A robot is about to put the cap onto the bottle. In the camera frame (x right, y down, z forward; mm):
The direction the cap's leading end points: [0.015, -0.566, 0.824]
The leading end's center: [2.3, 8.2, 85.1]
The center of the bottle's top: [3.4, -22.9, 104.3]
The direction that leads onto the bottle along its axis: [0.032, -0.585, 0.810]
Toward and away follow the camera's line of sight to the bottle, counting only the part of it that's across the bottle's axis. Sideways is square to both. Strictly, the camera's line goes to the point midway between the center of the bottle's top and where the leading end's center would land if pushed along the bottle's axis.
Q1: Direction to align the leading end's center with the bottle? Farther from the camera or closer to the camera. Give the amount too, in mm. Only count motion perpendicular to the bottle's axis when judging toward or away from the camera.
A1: Closer, 13.9 mm
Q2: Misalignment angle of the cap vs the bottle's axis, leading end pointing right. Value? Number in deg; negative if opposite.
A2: -1
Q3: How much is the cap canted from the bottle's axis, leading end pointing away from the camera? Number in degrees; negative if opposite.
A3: 1
